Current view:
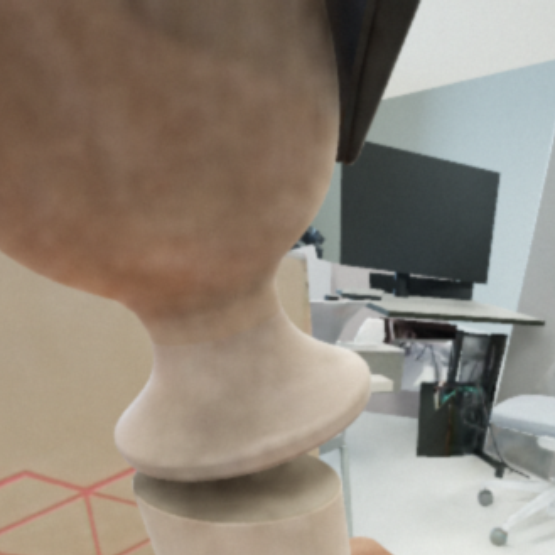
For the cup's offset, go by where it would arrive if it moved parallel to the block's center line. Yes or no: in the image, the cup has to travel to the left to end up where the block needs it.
Yes
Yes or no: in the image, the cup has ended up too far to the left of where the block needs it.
No
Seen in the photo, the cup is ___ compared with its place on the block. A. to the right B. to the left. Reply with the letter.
A
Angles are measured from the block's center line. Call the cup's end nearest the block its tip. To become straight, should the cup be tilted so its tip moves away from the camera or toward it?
It should be tilted so its tip moves toward the camera.
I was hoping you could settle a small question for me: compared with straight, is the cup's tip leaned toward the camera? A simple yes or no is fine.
No
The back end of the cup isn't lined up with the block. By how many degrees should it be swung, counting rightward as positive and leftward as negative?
+18°
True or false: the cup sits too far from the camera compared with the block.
True
